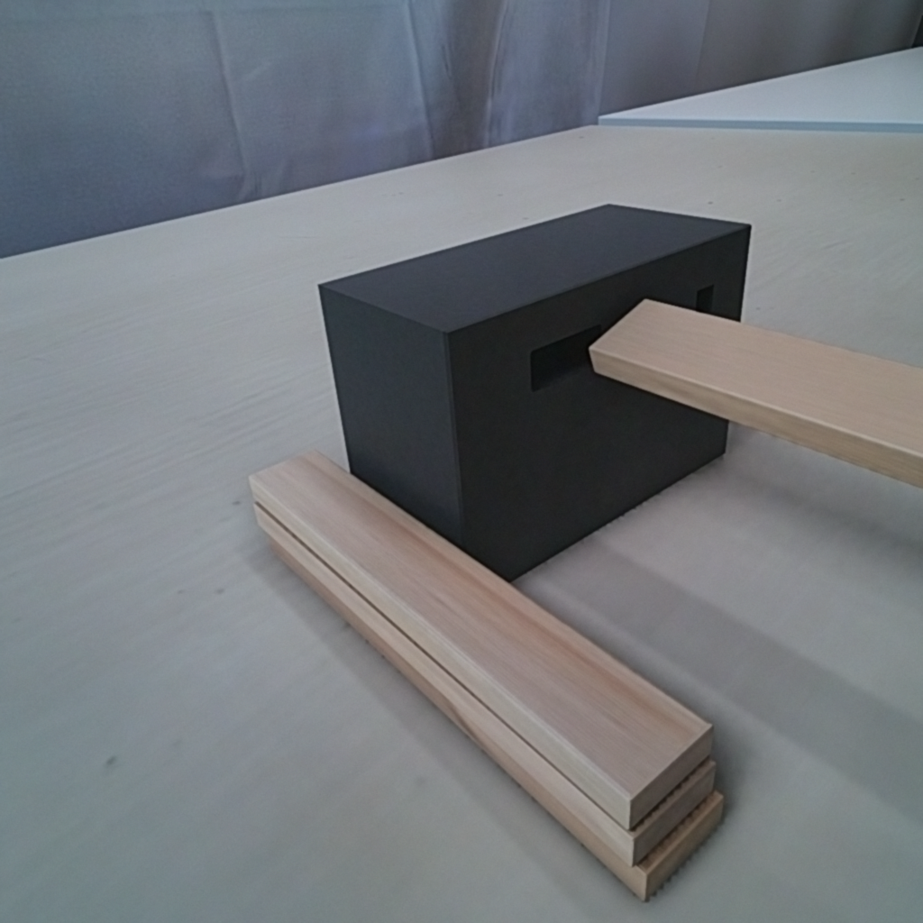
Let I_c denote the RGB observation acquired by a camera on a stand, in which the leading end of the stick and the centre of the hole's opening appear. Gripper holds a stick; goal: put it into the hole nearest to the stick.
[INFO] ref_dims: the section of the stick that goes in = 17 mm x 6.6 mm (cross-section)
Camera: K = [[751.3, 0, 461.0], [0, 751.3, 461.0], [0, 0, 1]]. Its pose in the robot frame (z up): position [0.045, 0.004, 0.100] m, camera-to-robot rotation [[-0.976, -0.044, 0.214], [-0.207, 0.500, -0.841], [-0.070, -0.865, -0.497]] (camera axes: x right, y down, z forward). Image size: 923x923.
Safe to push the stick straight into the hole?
No. Turn the stick 19° clockwise, as seen from its back end. Shift the stick 7.2 mm down in the image and 9.6 mm toward the camera. Then slide it straight in.

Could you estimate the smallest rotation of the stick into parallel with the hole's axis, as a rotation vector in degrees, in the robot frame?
[0, 0, 0]

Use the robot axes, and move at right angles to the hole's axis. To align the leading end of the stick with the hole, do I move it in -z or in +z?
-z

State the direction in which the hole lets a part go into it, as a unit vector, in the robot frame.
[0.78, -0.63, 0.00]

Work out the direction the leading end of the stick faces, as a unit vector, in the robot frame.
[0.77, -0.64, 0.00]
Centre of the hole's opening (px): [567, 358]
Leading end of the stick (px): [619, 335]
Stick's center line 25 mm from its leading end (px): [732, 368]
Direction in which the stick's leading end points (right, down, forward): [-0.62, -0.35, 0.70]
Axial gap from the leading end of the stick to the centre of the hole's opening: 2.6 mm
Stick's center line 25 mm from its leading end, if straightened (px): [732, 369]
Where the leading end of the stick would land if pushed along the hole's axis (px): [609, 332]
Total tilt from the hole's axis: 0°
